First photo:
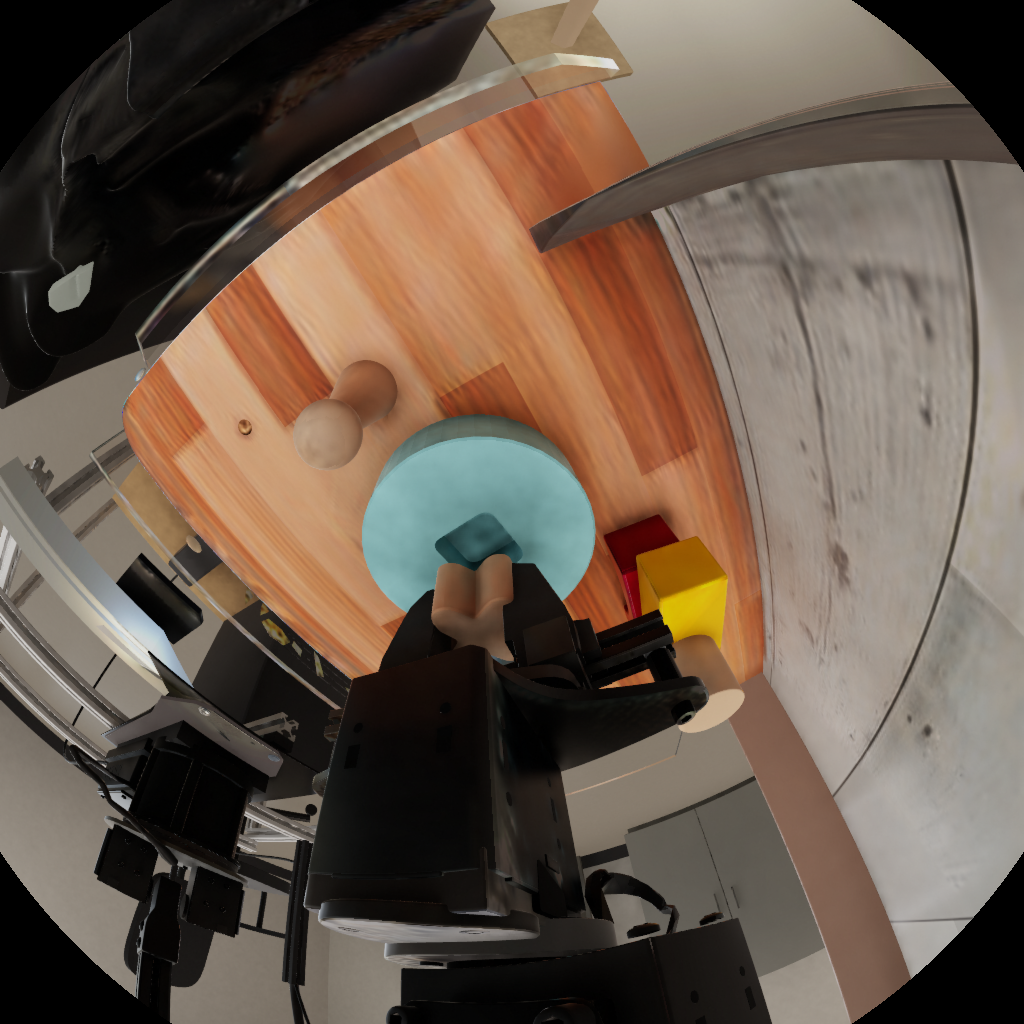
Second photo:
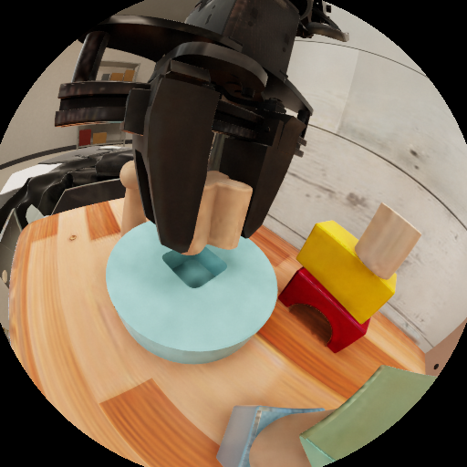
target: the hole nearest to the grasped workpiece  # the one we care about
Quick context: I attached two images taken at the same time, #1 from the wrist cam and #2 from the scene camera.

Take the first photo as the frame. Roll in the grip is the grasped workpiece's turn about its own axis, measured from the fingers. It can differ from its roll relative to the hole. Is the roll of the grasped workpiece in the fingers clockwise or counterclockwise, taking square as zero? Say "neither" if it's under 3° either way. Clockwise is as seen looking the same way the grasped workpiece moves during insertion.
clockwise

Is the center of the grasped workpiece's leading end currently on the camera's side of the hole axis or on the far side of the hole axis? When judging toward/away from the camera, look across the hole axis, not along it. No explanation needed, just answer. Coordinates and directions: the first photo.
far side

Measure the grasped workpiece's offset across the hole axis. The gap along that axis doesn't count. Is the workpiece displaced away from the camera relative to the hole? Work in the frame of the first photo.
Yes

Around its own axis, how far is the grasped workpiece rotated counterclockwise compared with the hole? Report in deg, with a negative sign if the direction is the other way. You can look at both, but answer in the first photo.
-23

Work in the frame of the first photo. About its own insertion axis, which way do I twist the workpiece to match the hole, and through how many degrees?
Counterclockwise, through 23 degrees.

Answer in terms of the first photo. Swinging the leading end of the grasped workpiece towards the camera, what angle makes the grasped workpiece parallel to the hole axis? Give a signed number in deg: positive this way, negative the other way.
5

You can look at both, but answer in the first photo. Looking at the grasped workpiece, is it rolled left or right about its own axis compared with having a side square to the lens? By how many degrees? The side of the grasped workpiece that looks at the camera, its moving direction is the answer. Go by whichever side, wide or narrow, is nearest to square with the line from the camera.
13° left

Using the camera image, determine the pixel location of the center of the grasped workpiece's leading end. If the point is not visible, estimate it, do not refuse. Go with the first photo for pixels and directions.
[480, 589]

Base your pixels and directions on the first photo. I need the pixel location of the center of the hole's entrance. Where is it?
[479, 550]

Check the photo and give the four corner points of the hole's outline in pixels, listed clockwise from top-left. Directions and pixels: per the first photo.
[430, 544], [487, 507], [527, 555], [472, 587]

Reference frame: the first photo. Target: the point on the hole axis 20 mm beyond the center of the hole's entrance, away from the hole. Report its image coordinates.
[481, 583]

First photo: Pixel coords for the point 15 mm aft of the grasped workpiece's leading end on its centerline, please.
[481, 616]

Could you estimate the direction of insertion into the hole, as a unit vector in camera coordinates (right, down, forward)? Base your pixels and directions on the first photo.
[-0.10, -0.50, 0.86]

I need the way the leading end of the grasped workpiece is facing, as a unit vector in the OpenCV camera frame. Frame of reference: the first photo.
[-0.07, -0.43, 0.90]

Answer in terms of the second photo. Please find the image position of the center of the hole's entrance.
[195, 261]

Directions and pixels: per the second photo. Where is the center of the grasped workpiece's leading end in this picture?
[200, 234]

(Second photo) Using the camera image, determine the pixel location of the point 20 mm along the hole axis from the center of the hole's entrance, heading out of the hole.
[200, 230]

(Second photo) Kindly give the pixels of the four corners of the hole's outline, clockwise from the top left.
[159, 256], [196, 239], [230, 266], [193, 291]

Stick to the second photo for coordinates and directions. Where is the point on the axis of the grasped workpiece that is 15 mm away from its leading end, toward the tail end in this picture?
[205, 201]

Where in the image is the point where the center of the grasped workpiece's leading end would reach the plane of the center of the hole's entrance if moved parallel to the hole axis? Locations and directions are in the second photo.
[194, 265]

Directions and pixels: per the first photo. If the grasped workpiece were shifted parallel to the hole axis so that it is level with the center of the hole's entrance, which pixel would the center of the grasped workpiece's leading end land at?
[478, 556]

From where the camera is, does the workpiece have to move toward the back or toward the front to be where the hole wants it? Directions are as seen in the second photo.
back
